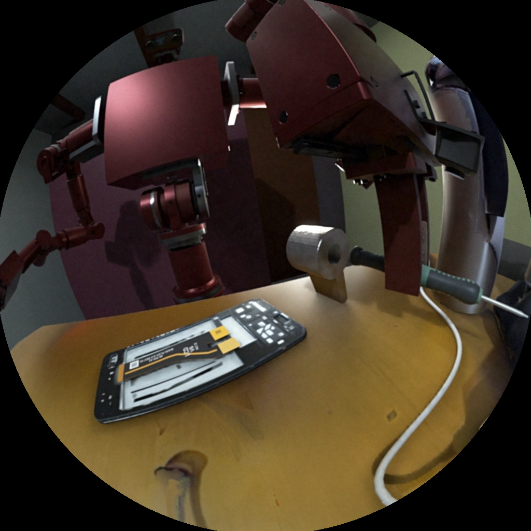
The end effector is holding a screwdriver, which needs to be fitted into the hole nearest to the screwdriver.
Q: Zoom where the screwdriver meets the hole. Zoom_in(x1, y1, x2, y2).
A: zoom_in(290, 200, 390, 300)
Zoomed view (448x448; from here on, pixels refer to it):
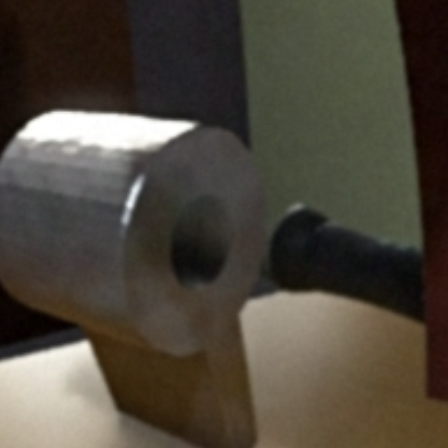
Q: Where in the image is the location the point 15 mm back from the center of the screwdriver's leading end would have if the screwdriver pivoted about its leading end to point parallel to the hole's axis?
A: [358, 262]
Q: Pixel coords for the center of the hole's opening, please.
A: [202, 243]
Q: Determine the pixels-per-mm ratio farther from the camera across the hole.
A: 3.6
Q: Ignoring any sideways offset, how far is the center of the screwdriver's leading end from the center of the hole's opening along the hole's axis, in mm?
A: 9.4 mm
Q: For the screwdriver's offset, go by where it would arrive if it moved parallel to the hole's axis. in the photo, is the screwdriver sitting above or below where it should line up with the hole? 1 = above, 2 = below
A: 1
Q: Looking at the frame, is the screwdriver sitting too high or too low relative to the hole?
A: Too high
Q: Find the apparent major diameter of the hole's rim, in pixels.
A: 98
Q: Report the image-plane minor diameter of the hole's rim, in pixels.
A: 59
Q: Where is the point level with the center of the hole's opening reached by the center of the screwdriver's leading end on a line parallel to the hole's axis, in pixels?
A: [240, 236]
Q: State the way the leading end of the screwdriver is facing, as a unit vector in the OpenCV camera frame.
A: [-0.50, -0.26, 0.83]
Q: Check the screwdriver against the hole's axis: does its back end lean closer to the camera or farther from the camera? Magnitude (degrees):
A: 1° farther
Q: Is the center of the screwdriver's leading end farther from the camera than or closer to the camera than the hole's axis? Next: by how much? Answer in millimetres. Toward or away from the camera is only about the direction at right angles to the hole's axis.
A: 10.8 mm farther
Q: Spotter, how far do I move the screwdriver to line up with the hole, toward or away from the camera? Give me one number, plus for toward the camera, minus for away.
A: +10.8 mm
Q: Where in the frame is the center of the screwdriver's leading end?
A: [283, 245]
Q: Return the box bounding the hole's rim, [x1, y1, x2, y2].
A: [170, 194, 231, 291]
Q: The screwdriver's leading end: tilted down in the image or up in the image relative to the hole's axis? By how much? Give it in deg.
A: 3° up
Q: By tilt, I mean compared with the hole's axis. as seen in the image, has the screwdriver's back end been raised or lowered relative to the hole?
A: it's been lowered.
